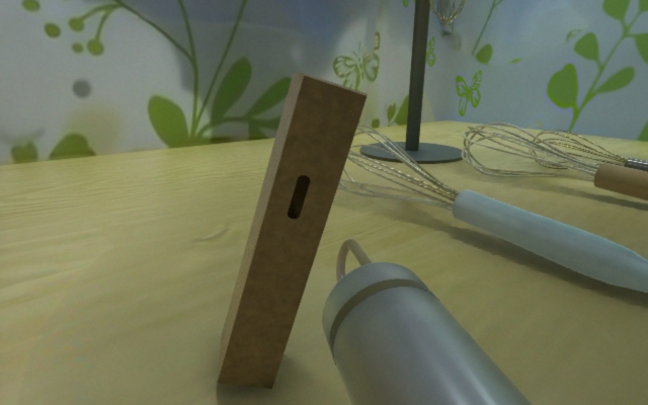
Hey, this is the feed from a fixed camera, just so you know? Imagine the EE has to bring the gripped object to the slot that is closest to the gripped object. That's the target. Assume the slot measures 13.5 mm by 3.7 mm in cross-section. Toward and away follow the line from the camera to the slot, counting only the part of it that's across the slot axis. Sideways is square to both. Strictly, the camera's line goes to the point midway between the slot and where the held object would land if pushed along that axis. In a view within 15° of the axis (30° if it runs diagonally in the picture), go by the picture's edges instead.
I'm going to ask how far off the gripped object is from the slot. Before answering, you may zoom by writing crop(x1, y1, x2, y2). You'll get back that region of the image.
crop(250, 120, 460, 330)
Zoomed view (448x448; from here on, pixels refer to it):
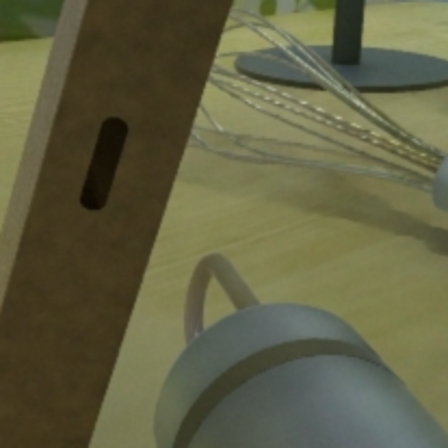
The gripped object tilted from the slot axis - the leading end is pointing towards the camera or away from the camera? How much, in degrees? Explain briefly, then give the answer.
Leading end at (194, 285)
20 mm back along its center line: (258, 393)
If it were straight, that would be at (249, 388)
The difference has a component of 9.1 px away from the camera
At about 10.05 px/mm, that's 9.1 / 10.05 = 0.9 mm
Its back end leans asin(0.9 / 20) = 3° that way, so its leading end points towards the camera
Final answer: Towards, 3°
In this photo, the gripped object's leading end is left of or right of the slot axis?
Right
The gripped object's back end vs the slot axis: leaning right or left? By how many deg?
Right, 1°
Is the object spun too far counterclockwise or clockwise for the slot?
Counterclockwise
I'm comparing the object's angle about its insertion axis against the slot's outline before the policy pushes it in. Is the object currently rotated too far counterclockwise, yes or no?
Yes.
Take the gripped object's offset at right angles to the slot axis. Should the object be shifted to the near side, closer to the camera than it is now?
Yes
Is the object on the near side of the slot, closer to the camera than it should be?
No
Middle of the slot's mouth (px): (103, 164)
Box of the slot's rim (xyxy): [80, 117, 128, 210]
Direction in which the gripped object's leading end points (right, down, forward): [-0.23, -0.33, 0.92]
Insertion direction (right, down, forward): [-0.19, -0.30, 0.93]
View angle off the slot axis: 18°
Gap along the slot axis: 29.7 mm
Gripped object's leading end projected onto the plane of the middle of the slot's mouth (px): (144, 194)
